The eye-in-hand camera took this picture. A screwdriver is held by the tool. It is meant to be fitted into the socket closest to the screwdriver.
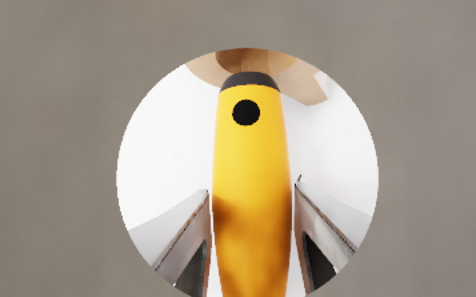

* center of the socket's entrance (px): (257,54)
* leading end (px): (249,81)
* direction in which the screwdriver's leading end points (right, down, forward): [-0.02, -0.97, 0.23]
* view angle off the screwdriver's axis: 65°
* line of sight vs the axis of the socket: 55°
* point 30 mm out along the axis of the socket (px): (260,139)
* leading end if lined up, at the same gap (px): (257,65)
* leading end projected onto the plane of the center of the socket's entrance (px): (248,71)

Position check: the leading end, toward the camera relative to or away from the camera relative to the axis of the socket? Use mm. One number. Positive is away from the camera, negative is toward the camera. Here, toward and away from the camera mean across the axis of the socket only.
+9.9

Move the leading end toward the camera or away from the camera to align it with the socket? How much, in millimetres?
toward, 9.9 mm

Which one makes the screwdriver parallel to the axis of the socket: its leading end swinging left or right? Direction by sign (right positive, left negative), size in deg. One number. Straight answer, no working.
0

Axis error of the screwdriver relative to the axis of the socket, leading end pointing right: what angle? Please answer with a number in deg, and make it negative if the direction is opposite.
0

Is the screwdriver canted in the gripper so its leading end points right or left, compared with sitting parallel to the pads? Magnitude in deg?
0°

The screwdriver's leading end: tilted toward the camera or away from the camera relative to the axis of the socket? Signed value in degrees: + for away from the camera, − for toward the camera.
-6

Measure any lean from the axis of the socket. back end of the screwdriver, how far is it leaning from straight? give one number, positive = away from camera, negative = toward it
+6°
